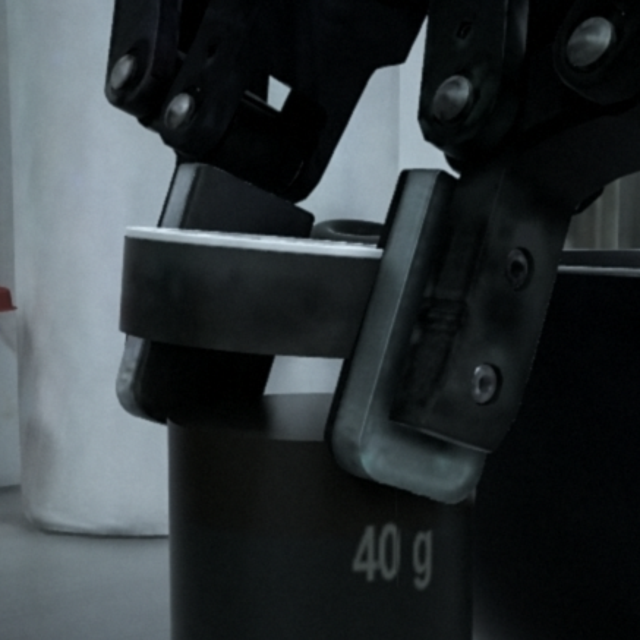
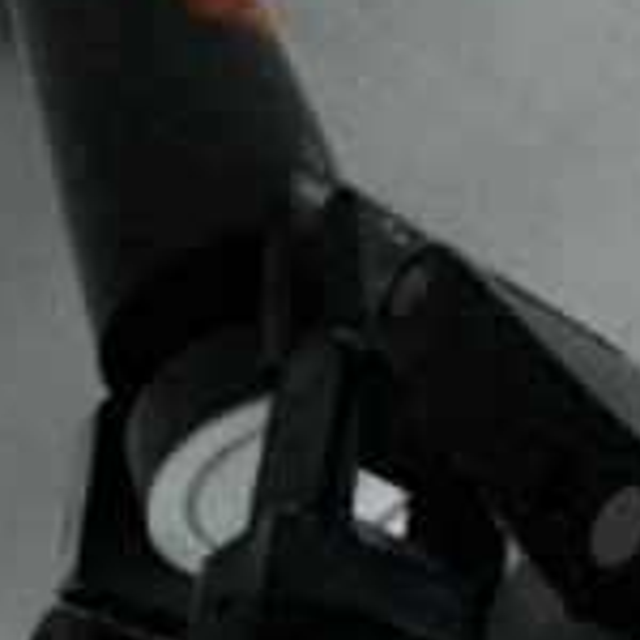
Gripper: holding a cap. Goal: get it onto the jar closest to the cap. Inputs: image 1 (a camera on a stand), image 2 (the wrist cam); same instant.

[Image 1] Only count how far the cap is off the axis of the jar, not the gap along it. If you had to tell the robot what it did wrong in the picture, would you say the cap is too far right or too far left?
I'd say it's too far left.
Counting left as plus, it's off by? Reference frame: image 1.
5.9 mm
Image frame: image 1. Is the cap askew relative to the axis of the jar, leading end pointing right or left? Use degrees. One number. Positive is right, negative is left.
-4
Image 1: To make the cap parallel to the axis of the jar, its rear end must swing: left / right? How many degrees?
4 degrees left
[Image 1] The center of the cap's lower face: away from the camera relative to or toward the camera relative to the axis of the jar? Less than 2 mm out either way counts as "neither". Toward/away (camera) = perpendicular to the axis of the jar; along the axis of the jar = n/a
neither
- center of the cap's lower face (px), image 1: [277, 339]
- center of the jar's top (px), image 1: [322, 412]
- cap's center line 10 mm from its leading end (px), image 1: [283, 262]
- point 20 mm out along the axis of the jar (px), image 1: [322, 260]
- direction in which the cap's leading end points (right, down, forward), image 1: [-0.08, 0.99, 0.11]
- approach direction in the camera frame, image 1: [-0.01, 0.99, 0.12]
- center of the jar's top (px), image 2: [248, 335]
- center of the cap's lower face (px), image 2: [279, 415]
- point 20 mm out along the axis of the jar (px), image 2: [289, 457]
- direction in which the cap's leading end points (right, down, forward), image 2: [-0.21, -0.59, 0.78]
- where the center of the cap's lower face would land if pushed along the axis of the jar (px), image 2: [260, 358]
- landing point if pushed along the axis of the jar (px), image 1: [277, 413]
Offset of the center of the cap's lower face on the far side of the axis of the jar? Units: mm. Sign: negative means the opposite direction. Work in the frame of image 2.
5.9
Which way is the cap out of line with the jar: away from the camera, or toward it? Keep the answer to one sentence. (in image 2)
It is out of line away from the camera.
